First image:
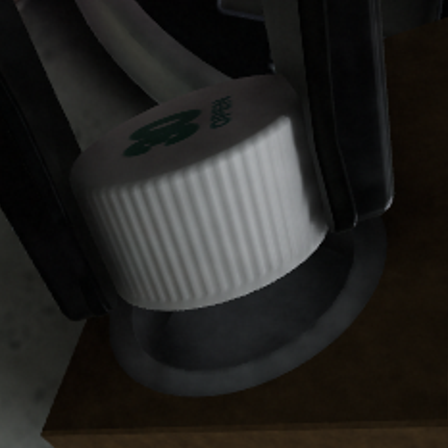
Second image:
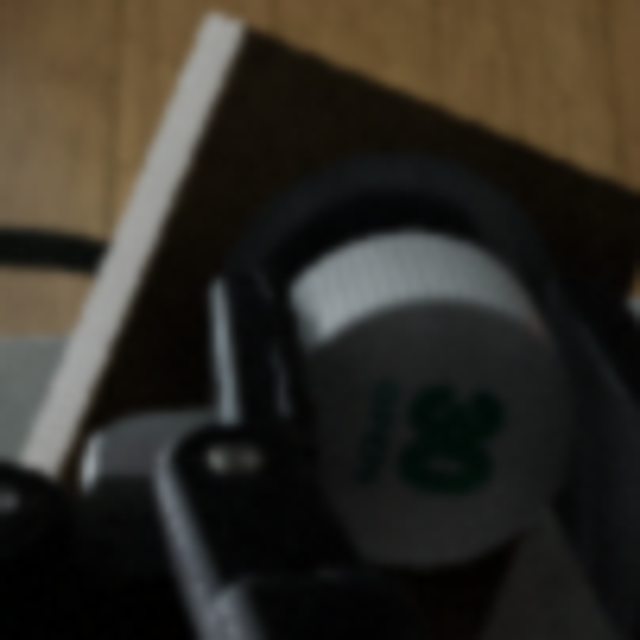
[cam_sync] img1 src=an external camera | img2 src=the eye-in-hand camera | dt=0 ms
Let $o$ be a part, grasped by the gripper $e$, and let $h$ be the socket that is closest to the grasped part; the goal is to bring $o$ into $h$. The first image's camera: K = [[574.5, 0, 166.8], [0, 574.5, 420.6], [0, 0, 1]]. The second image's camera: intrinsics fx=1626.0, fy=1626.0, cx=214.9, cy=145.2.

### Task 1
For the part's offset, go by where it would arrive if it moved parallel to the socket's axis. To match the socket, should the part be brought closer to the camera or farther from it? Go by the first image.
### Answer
Closer
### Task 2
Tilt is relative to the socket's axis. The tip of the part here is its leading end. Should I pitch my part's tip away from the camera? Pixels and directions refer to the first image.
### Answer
Yes.
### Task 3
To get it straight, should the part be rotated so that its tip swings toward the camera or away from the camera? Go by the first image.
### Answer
Away from the camera
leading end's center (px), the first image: (217, 245)
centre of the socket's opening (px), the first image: (234, 276)
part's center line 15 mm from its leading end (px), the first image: (182, 132)
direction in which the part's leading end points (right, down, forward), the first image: [0.33, 0.70, 0.63]
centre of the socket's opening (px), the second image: (387, 335)
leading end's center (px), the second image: (402, 364)
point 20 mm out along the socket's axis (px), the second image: (446, 389)
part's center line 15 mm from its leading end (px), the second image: (426, 434)
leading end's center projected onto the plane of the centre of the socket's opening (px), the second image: (390, 353)
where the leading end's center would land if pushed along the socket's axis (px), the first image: (229, 269)
